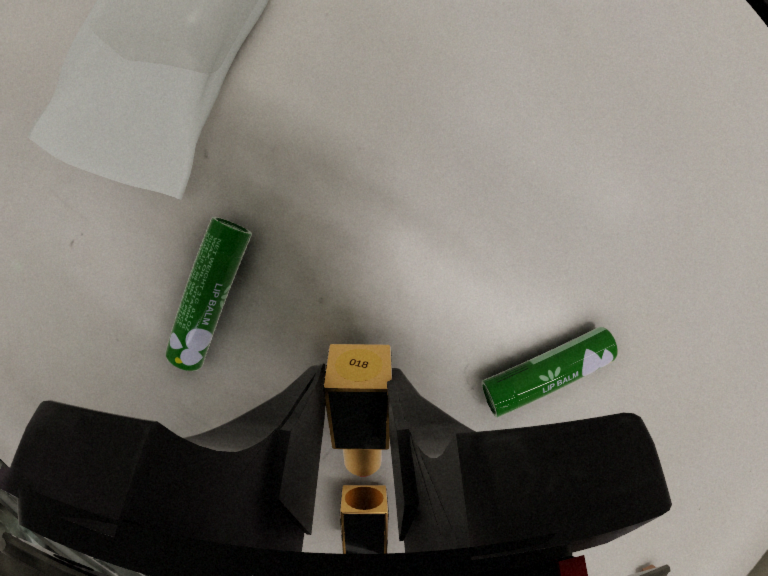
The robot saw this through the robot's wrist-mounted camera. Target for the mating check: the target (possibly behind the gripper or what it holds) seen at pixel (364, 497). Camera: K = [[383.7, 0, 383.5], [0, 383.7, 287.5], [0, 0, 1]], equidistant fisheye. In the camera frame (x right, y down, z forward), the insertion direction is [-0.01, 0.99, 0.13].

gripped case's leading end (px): (363, 466)
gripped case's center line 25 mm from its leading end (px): (361, 436)
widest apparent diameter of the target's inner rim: 39 px
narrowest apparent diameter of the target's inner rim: 23 px
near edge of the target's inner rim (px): (364, 509)
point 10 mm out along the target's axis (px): (363, 482)
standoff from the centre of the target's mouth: 20.4 mm
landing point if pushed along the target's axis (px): (363, 498)
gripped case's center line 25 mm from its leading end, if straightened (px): (362, 421)
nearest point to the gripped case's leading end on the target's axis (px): (363, 465)
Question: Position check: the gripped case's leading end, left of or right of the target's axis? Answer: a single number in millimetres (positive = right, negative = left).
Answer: -0.3
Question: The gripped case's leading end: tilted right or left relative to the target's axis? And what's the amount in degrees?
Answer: 1.0° right
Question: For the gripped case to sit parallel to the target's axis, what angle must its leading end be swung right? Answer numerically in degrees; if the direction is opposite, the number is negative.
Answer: -1.0
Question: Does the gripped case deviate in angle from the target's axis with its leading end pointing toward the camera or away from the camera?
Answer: away
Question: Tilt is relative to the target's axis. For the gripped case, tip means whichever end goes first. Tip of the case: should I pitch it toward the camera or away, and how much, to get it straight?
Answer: Toward, 24.5°
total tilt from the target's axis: 24.5°
